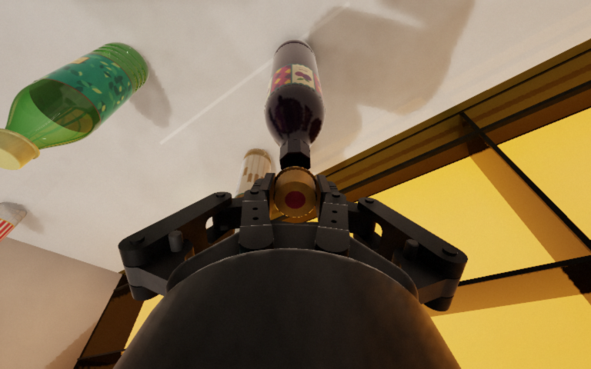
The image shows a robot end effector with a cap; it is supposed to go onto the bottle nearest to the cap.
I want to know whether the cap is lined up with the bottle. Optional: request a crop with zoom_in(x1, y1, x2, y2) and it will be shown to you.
zoom_in(250, 130, 350, 230)
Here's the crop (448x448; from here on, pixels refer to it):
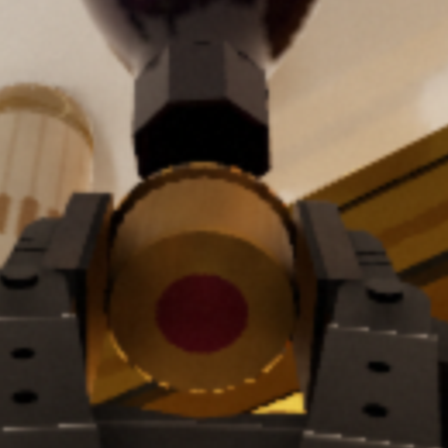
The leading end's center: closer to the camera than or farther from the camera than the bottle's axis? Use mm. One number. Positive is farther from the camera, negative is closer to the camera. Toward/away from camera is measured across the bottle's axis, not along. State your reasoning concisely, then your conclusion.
Leading end at (201, 253), bottle at (202, 153)
Gap along the axis ≈ 20.9 mm
Pushed straight on, it lands at (201, 169)
Its miss has a component of 16.1 px farther from the camera
Scale that way ≈ 4.14 px/mm
Offset = 16.1 / 4.14 = 3.9 mm
Final answer: 3.9
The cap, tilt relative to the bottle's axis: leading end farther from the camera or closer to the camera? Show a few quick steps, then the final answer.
If it were straight, the cap would be seen about 47° from end-on
It's seen about 27° from end-on
Its back end leans 47 - 27 = 20° closer to the camera, so its leading end points farther from the camera
Final answer: Farther
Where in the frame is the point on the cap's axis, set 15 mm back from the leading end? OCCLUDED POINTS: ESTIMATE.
(201, 298)
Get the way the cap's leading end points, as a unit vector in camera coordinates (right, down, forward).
[0.00, -0.45, 0.89]
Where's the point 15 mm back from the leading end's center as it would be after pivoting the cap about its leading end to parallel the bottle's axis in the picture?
(201, 322)
